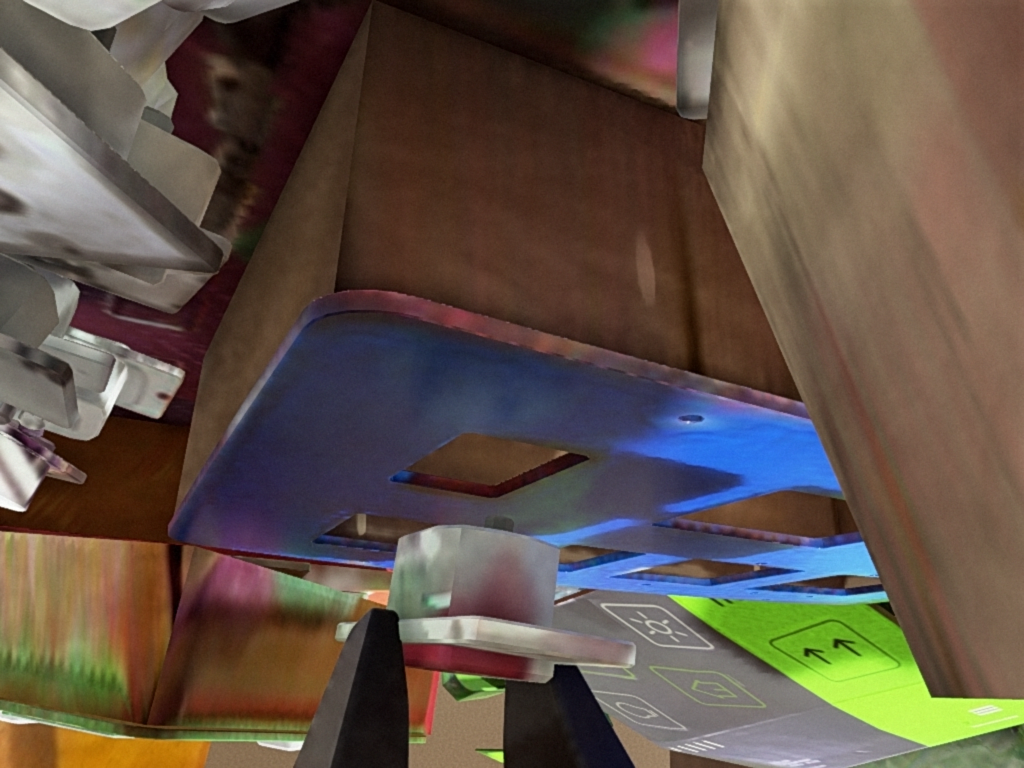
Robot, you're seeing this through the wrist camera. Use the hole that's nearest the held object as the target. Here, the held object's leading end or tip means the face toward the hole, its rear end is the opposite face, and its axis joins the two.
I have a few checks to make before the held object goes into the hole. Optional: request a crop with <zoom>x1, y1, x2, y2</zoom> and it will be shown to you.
<zoom>330, 360, 700, 730</zoom>
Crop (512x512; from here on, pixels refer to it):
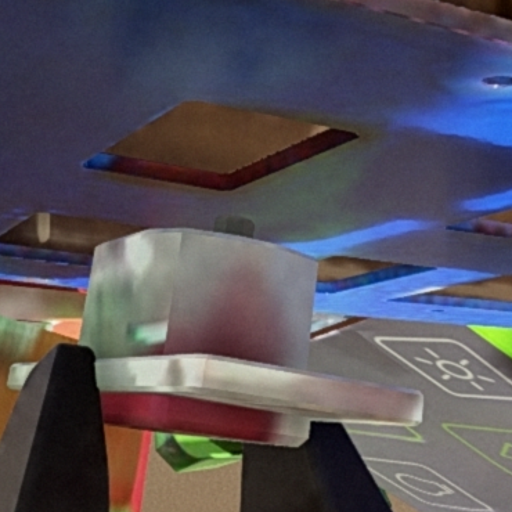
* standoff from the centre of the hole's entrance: 8.3 mm
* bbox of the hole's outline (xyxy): [78, 98, 364, 189]

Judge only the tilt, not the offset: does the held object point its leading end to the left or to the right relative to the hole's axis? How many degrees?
4° right

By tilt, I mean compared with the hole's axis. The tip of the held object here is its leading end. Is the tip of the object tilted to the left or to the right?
The tip is tilted to the right.
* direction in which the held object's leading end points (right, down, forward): [0.12, -0.93, 0.36]
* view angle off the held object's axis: 79°
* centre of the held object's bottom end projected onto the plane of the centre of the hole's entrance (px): (211,154)
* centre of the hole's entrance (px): (210,150)

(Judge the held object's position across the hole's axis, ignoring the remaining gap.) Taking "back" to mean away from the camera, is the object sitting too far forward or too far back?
too far back

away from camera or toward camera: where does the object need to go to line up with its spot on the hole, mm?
toward camera, 1.7 mm
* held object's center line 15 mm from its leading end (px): (187,365)

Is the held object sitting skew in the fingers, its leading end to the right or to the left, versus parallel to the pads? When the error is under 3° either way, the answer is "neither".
neither

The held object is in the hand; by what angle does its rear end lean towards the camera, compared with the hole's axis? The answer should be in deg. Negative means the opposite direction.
0
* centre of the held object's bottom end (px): (206,226)
